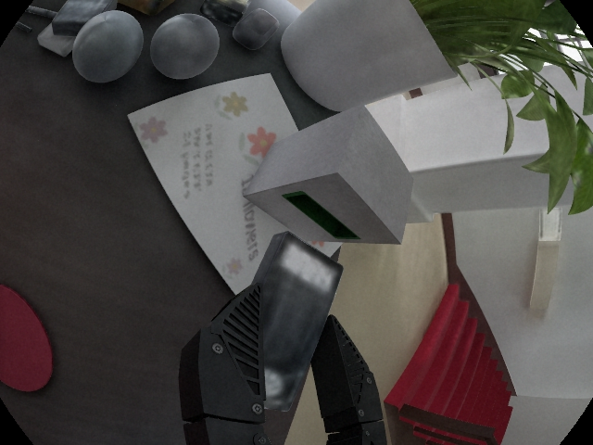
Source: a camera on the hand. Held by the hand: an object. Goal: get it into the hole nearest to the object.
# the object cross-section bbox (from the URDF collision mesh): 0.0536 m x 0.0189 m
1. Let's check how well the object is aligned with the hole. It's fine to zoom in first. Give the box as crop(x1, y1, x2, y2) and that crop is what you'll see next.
crop(180, 110, 460, 390)
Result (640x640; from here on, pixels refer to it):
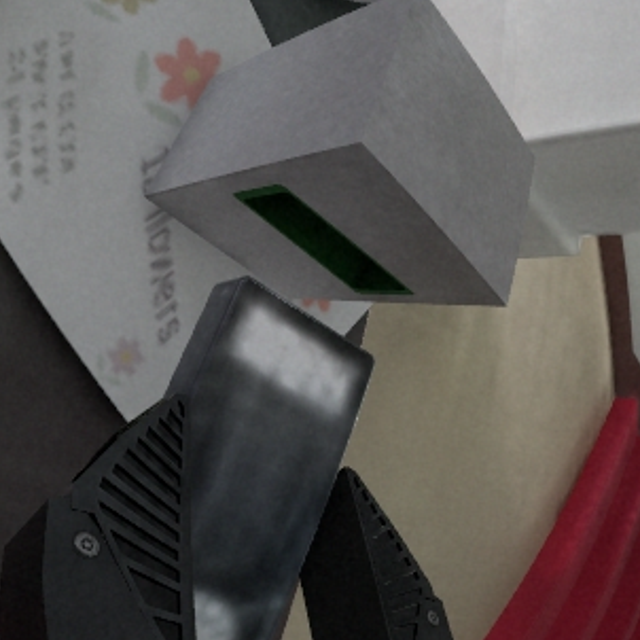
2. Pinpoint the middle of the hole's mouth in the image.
[329, 247]
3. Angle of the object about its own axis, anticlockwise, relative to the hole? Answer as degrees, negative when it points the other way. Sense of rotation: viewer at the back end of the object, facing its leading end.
8
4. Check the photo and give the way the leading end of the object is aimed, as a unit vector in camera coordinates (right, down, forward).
[0.36, -0.83, 0.42]
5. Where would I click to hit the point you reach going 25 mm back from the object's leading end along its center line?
[270, 395]
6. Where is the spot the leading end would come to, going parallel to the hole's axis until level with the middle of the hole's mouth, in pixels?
[328, 247]
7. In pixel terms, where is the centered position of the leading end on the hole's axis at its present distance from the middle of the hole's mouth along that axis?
[300, 319]
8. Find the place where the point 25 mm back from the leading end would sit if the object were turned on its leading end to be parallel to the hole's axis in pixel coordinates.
[269, 396]
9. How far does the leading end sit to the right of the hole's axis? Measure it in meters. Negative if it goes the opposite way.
-0.0001
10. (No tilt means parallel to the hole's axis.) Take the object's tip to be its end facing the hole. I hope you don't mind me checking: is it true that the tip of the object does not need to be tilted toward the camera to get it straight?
No
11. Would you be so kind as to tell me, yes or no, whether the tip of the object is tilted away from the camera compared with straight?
Yes
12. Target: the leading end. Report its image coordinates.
[300, 319]
